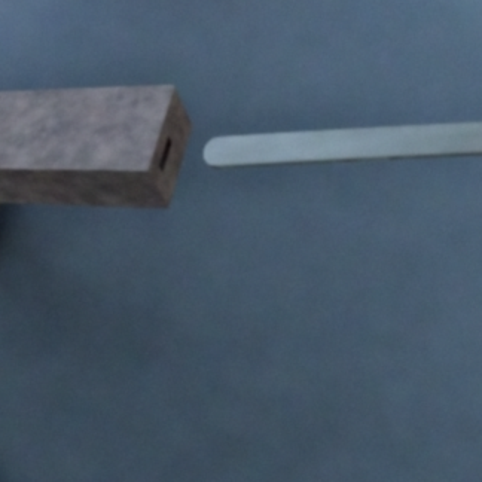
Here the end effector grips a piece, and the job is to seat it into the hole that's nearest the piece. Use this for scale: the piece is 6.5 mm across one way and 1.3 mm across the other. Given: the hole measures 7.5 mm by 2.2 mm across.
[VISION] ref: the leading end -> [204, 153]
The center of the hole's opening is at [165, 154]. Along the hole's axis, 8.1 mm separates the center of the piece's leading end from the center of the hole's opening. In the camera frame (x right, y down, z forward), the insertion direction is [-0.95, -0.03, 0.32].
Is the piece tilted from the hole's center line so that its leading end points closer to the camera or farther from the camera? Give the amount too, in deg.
Closer, 4°

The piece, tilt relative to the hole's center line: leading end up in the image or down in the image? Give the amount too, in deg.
Down, 4°

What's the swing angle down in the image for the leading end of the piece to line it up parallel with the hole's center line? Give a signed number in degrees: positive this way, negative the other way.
-4

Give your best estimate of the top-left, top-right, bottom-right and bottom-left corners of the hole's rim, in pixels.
[168, 135], [171, 142], [162, 173], [158, 166]

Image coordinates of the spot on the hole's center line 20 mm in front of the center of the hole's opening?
[265, 155]

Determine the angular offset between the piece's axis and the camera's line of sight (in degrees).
74°

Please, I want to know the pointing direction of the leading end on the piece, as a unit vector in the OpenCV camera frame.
[-0.97, 0.04, 0.26]

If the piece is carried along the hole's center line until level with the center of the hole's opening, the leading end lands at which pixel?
[164, 153]

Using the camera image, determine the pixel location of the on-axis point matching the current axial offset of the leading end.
[204, 154]

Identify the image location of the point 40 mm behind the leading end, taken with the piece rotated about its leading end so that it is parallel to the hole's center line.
[417, 156]
